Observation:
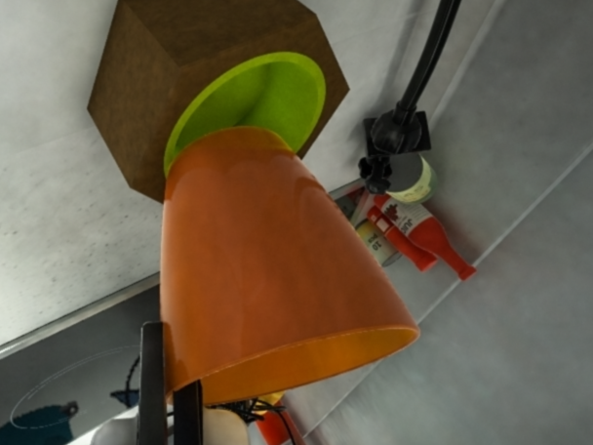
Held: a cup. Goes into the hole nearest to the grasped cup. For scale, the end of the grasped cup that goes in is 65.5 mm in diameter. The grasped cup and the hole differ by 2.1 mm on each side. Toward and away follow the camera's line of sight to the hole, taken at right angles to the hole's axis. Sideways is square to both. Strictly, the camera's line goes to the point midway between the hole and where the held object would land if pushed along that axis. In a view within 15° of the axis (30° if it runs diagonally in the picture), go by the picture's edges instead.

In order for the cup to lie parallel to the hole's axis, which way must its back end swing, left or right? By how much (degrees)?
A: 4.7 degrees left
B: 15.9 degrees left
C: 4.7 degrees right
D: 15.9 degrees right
D
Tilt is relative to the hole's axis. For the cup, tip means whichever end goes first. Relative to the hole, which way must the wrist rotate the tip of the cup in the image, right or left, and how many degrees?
Left, 15.9 degrees
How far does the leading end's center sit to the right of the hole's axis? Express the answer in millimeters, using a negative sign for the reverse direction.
-14.4
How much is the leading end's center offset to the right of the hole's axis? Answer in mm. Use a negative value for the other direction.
-14.4
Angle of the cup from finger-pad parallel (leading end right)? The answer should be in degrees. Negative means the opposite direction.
-8.8
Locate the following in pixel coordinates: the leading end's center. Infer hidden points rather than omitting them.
(226,165)
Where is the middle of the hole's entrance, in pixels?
(248,136)
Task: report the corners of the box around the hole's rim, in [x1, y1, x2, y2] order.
[172, 61, 318, 196]
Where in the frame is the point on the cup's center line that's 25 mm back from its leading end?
(243,218)
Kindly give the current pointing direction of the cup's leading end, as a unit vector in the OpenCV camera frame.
[-0.21, -0.81, 0.55]
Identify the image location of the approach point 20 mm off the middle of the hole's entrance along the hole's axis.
(275,168)
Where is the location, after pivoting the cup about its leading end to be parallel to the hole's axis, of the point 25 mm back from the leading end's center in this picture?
(260,210)
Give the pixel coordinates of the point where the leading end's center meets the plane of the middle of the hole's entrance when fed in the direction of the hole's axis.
(217,154)
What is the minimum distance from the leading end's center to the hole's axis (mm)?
14.9
